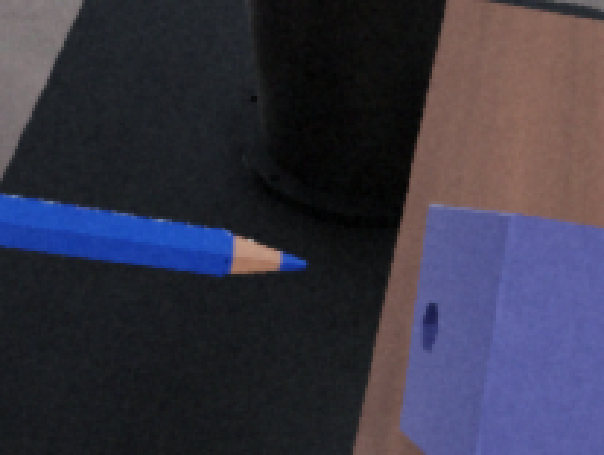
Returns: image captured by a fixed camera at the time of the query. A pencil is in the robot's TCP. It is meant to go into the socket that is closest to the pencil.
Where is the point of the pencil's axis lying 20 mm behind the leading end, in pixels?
(164, 244)
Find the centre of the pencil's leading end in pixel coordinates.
(305, 264)
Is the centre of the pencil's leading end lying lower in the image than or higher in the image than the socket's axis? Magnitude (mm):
7 mm higher
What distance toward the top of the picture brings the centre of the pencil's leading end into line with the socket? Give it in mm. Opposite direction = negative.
-7
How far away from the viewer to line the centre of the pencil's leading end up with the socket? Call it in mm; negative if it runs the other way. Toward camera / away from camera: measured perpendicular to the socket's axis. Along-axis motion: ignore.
-7
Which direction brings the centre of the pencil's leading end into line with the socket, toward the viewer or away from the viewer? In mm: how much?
7 mm toward
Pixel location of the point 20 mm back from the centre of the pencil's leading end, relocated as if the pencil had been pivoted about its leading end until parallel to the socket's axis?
(163, 247)
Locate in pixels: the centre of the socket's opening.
(429, 327)
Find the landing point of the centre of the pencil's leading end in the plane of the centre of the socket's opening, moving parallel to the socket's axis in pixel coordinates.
(422, 279)
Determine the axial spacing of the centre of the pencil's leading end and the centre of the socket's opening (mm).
18
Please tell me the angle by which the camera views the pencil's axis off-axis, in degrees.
77
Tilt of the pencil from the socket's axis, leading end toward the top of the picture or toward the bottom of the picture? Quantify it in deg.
1° down
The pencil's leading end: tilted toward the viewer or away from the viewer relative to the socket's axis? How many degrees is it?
3° away
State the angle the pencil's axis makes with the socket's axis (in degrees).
3
